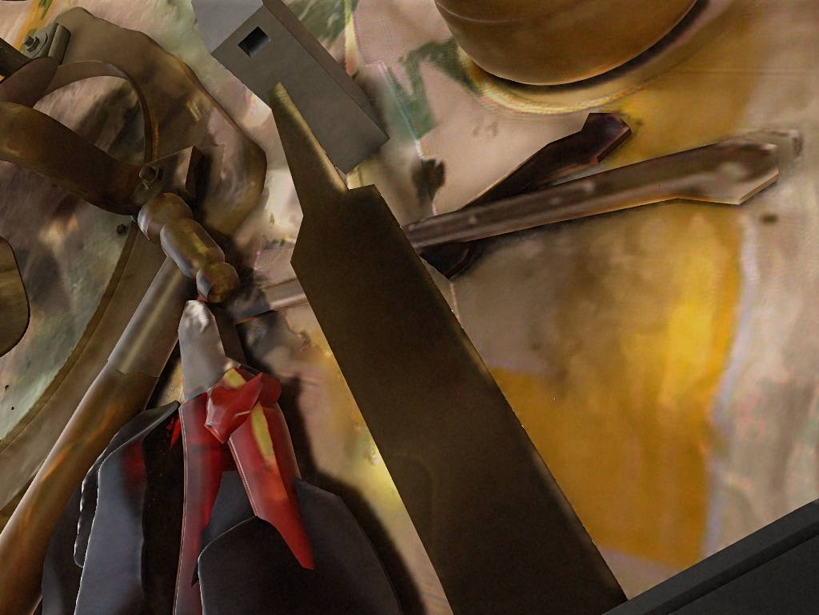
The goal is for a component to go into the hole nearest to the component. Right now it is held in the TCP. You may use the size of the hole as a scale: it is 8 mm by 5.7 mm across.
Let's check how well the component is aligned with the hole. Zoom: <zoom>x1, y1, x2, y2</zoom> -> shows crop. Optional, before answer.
<zoom>160, 10, 380, 230</zoom>
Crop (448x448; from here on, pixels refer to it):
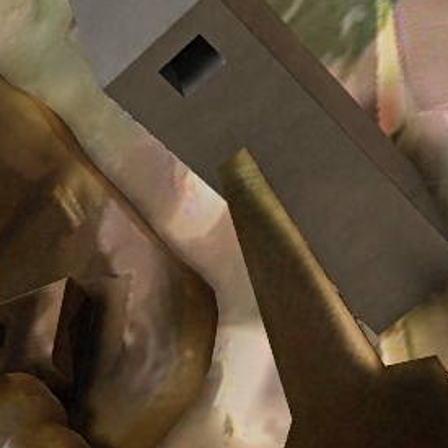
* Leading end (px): (238,168)
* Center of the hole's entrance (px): (192,66)
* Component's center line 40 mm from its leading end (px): (324,353)
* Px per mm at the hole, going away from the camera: 6.8
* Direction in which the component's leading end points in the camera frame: [-0.37, -0.73, 0.57]
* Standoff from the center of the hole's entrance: 19 mm
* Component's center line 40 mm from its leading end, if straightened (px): (321,357)
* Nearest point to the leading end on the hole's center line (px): (224,140)
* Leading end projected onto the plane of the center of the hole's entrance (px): (206,94)

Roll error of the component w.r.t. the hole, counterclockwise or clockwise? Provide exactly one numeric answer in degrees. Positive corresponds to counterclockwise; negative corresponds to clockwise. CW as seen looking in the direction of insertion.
-10

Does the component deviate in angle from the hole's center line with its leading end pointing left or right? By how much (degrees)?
Left, 1°

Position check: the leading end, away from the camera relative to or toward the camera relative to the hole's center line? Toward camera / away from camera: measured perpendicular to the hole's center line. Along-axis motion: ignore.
Away

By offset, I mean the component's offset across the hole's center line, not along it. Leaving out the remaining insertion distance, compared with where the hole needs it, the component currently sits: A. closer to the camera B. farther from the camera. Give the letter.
B

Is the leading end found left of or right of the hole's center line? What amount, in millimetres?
0 mm

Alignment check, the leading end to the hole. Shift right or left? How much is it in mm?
0 mm

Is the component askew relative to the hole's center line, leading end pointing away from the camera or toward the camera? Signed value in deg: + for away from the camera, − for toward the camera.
1

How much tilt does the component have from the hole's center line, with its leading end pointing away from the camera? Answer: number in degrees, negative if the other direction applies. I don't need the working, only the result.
1
